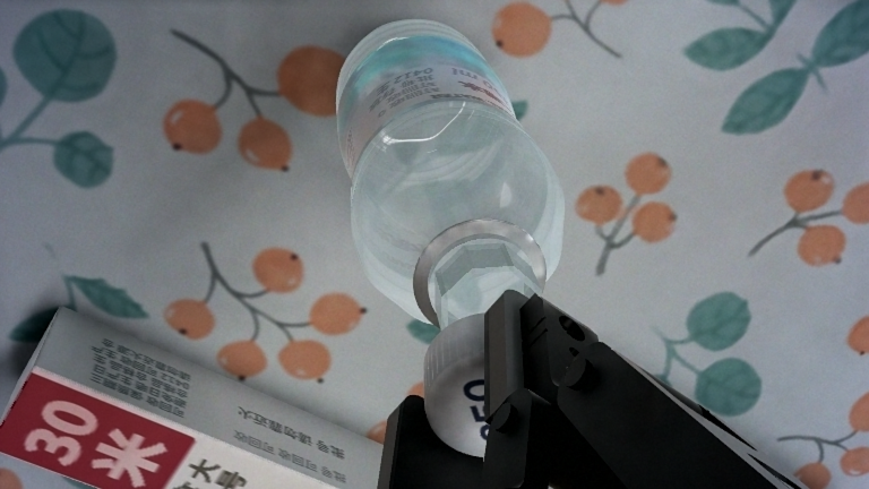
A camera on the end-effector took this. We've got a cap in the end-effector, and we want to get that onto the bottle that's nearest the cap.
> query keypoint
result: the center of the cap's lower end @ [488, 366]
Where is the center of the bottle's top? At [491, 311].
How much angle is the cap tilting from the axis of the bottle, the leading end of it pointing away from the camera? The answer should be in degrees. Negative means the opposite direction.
0

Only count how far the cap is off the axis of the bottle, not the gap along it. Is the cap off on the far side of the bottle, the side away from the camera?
Yes

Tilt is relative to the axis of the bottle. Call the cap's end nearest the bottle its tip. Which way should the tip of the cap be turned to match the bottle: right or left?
Left

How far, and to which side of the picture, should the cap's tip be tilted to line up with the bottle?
6° to the left

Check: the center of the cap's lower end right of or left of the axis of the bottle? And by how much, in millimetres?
4.4 mm left
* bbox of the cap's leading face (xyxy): [423, 311, 554, 417]
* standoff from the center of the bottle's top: 5.7 mm
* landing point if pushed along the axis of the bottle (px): [484, 352]
